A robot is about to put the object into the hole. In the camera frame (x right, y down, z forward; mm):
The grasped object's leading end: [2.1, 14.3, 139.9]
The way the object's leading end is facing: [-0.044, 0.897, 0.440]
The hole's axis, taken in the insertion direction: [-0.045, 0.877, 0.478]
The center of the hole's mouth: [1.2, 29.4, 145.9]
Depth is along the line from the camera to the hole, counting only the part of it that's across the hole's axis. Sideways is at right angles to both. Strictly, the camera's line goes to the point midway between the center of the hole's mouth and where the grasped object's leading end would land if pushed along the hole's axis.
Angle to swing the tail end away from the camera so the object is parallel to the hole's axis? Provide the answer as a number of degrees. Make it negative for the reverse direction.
-2

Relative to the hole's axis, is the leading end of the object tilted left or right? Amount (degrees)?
0°

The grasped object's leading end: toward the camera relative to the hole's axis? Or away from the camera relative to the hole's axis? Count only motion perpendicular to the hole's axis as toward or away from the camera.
Away
